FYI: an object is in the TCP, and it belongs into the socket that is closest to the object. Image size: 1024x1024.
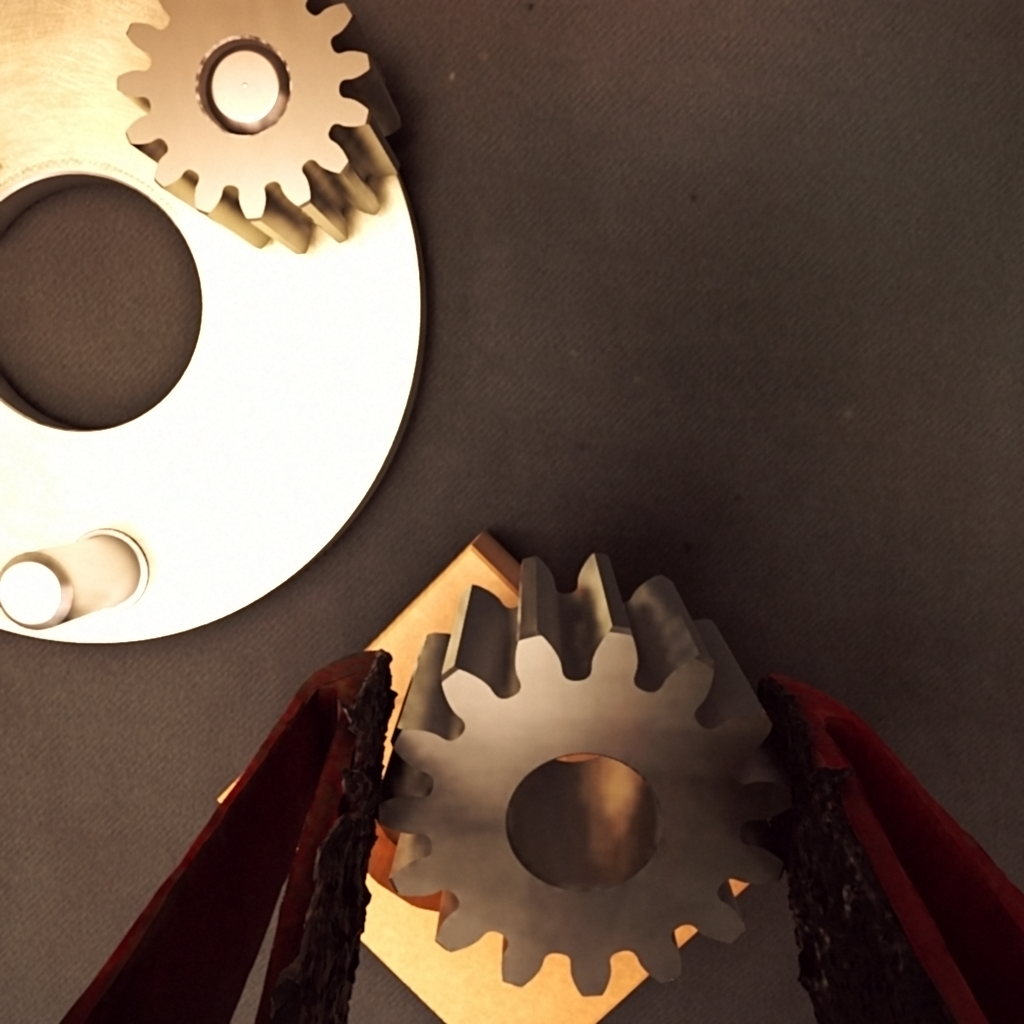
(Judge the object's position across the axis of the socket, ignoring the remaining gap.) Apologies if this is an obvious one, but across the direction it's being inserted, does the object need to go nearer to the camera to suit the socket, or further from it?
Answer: further

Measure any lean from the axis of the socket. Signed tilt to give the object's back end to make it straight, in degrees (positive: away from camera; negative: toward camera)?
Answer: -8.7°

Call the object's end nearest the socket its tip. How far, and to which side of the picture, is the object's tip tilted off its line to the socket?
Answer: 3.0° to the left

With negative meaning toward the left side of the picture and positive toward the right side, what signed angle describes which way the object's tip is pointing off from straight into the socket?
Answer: -3.0°

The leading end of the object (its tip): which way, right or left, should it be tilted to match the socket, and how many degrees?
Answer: Right, 3.0°

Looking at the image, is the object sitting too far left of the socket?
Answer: No

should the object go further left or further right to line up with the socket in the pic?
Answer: further left
